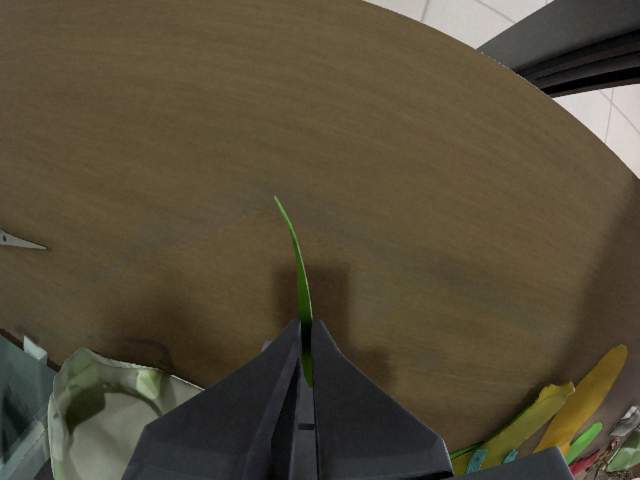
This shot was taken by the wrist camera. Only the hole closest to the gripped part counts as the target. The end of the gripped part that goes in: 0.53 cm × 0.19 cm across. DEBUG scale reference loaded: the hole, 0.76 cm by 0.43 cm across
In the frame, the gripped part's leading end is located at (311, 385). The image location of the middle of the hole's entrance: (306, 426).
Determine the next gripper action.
Tilt the gripped part's tail end 6° right and 5° farther from the camera, pivoting on its leading end. Twist it 4° counterclockwise, as seen from its tail end. Move the gripped part 2 mm left and 5 mm closer to the camera. Then push it straight in.
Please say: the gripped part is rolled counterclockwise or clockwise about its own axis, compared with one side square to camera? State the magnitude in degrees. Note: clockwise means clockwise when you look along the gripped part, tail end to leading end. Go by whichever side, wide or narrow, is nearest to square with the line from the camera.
Hard to tell from this view: probably between 28° clockwise and 1° counterclockwise. A closer look or another angle would help.
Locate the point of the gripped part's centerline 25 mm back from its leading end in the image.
(306, 342)
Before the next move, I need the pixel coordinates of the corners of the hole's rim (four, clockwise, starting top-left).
(298, 423), (314, 423), (314, 430), (297, 429)
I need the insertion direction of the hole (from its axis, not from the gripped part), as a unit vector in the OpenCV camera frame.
[-0.03, 0.97, 0.25]
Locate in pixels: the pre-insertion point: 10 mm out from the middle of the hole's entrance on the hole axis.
(306, 412)
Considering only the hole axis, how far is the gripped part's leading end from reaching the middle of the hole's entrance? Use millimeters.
22 mm
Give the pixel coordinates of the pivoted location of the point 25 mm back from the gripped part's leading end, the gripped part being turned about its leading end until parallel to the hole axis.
(312, 339)
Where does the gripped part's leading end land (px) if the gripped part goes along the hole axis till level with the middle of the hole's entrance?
(311, 418)
